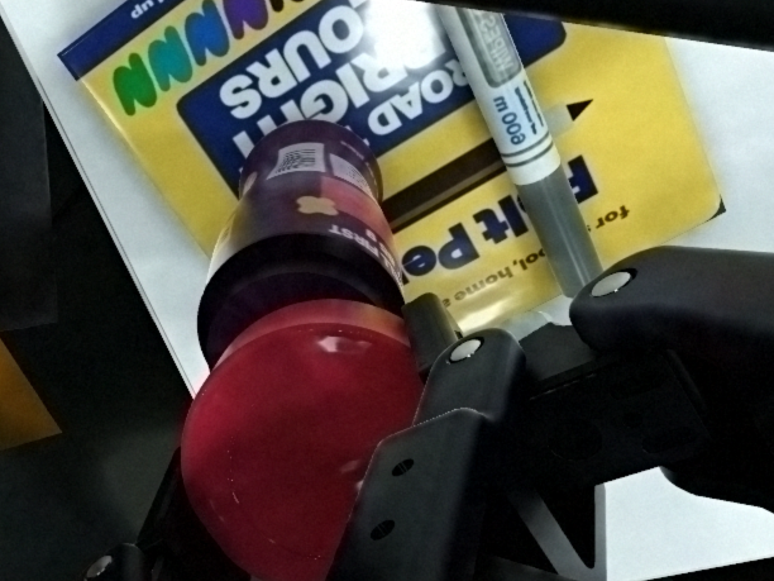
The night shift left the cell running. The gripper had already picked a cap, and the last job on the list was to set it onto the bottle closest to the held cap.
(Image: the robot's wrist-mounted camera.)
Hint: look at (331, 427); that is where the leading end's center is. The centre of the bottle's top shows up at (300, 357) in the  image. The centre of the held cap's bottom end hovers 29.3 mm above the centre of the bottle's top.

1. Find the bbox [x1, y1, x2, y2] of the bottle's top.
[206, 271, 395, 433]

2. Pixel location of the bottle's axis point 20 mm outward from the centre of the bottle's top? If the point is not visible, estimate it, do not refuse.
(296, 410)

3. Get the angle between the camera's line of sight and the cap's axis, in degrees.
20

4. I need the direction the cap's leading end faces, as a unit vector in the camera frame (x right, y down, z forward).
[0.12, -0.28, 0.95]

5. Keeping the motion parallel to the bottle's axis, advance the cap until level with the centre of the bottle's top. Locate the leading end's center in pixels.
(331, 347)

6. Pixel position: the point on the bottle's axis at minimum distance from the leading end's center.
(294, 438)

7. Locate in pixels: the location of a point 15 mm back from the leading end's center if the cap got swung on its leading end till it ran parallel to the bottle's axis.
(331, 480)

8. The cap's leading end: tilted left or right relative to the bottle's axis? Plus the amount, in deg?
4° right

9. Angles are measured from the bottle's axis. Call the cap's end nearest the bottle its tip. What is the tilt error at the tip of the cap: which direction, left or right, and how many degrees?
Right, 4°

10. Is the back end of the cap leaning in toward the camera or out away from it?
toward

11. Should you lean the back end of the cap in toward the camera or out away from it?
away

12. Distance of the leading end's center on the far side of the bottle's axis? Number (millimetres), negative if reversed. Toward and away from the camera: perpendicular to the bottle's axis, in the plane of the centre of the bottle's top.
-3

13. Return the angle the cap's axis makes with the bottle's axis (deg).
17
